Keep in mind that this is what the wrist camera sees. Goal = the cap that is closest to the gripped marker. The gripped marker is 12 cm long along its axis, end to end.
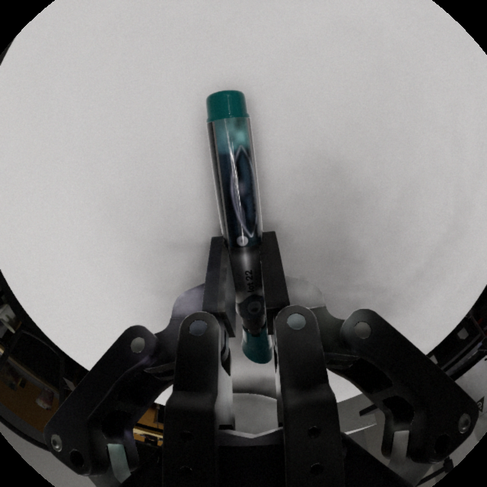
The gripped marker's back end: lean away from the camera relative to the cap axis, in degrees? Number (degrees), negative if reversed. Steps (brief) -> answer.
If it were straight, the gripped marker would be seen about 34° from end-on
It's seen about 37° from end-on
Its back end leans 37 - 34 = 3° further from the camera, so its leading end points nearer to the camera
Answer: 3
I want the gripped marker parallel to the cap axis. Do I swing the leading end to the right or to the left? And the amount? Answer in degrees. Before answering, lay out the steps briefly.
Leading end at (256, 335)
50 mm back along its center line: (248, 265)
If it were straight, that would be at (246, 269)
The difference has a component of 2.9 px to the right
At about 2.31 px/mm, that's 2.9 / 2.31 = 1.3 mm
Its back end leans asin(1.3 / 50) = 1° that way, so its leading end points to the left
Answer: 1 deg right
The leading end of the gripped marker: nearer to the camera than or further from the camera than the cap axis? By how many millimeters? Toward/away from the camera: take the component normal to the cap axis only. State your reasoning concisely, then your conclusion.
Leading end at (256, 335), cap at (255, 323)
Gap along the axis ≈ 0.8 mm
Pushed straight in, it lands at (256, 336)
Its miss has a component of 12.7 px nearer to the camera
Scale that way ≈ 1.31 px/mm
Offset = 12.7 / 1.31 = 9.7 mm
Answer: 9.7 mm nearer
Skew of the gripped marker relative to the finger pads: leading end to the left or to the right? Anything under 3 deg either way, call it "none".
none
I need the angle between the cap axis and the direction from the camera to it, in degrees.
38
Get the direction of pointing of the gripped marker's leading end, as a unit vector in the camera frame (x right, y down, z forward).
[0.11, 0.88, 0.46]
